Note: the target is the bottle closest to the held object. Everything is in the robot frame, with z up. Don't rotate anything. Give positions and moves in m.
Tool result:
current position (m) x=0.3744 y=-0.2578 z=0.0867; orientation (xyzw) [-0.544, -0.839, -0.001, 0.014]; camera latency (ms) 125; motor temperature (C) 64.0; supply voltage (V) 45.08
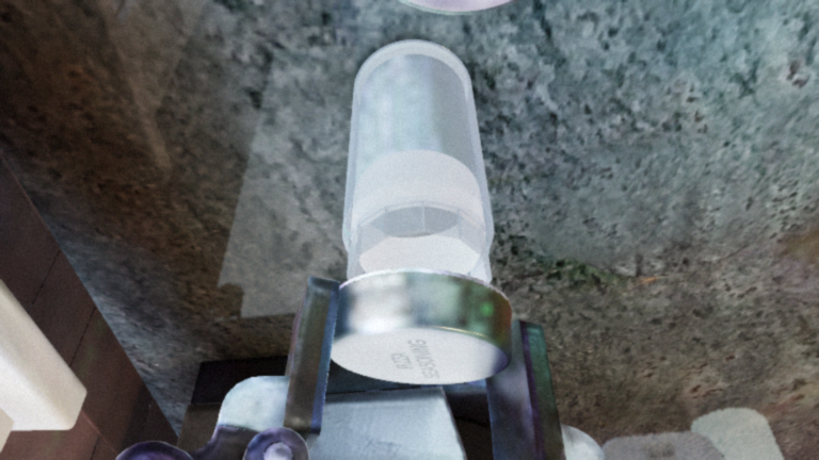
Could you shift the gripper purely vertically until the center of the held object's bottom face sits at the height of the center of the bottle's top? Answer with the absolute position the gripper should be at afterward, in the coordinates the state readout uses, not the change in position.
x=0.3744 y=-0.2578 z=0.0758

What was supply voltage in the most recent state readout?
45.08 V

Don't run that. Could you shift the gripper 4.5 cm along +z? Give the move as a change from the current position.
x=0.0000 y=0.0000 z=0.0450
